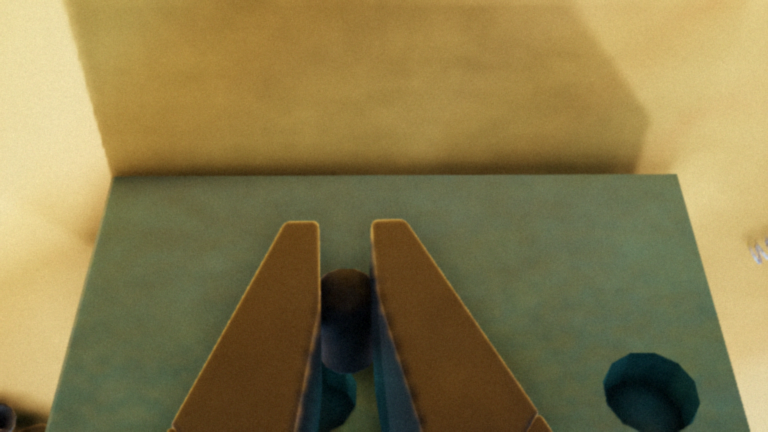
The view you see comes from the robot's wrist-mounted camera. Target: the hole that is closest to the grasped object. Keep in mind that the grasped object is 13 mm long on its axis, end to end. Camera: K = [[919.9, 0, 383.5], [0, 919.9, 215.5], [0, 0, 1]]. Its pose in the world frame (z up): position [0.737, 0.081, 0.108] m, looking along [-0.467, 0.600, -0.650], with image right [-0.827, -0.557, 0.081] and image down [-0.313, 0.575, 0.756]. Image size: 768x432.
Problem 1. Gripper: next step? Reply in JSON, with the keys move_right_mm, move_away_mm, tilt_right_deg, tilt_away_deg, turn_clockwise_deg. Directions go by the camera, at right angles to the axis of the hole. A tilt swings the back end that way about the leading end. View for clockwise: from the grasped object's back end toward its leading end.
{"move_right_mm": -5.6, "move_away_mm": -1.5, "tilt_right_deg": -1, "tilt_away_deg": -6, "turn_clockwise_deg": 0}
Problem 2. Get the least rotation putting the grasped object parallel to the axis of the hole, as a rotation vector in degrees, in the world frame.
[-5, -3, 1]
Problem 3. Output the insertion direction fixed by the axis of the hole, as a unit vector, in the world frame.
[-0.56, 0.83, 0.00]
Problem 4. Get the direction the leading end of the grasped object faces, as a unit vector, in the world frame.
[-0.55, 0.83, 0.10]
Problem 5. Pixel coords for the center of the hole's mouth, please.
(310, 393)
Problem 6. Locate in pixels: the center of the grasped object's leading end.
(347, 352)
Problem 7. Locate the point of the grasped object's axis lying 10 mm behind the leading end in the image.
(345, 302)
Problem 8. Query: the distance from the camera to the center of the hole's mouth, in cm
12.8 cm
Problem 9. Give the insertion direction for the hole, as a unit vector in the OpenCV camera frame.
[0.01, 0.65, 0.76]
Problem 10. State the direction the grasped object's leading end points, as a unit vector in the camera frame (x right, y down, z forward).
[0.00, 0.73, 0.69]
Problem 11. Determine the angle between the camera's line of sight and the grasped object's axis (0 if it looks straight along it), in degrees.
38 degrees
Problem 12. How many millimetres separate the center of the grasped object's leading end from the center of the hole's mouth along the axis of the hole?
7.0 mm
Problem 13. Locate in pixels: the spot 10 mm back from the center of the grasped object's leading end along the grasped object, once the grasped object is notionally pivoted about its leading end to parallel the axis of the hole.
(345, 309)
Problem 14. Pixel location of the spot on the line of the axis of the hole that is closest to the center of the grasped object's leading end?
(306, 366)
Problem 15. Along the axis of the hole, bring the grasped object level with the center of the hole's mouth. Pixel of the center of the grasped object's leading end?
(349, 379)
